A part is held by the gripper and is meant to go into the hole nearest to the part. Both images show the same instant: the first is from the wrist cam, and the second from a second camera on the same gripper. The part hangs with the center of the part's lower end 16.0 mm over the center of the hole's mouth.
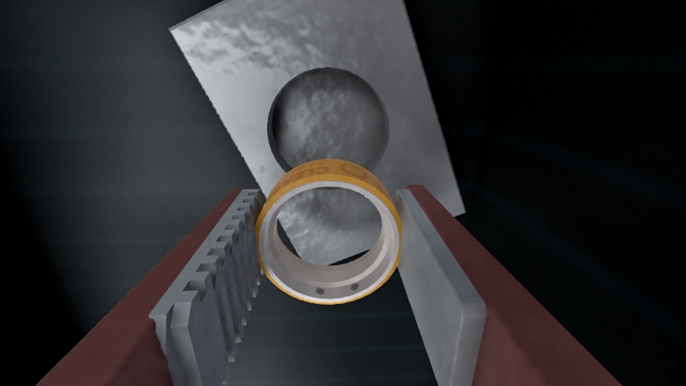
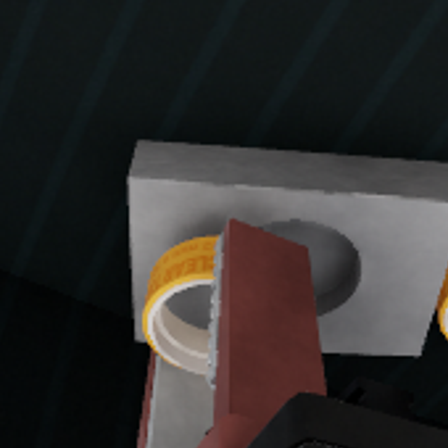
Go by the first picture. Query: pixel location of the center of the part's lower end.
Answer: (329, 219)
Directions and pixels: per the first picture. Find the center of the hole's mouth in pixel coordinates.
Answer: (328, 133)
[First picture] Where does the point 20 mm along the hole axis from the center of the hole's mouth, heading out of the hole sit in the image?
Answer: (329, 150)
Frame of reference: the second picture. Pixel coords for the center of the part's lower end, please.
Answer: (220, 289)
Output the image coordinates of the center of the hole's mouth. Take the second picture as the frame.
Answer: (293, 273)
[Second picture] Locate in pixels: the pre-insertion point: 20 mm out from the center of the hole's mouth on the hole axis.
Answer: (295, 329)
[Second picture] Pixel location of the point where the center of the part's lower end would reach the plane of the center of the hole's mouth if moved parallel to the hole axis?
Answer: (223, 245)
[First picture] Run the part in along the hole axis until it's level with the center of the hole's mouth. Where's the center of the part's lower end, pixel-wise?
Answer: (329, 196)
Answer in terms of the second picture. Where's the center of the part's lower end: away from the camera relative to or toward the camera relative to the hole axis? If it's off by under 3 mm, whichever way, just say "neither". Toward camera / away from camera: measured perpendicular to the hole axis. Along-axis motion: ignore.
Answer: Toward
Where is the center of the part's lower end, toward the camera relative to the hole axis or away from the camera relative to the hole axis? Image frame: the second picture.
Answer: Toward
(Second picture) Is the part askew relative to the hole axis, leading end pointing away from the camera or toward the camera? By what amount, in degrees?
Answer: 0°
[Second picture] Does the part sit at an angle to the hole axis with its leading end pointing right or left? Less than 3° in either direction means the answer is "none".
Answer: none
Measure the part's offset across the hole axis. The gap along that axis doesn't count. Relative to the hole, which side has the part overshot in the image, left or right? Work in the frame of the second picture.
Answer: Left
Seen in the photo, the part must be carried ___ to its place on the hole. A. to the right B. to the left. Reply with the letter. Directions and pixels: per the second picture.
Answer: A
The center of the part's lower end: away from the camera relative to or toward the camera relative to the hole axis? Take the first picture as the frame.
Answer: Away
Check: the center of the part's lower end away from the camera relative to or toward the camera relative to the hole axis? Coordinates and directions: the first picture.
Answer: Away
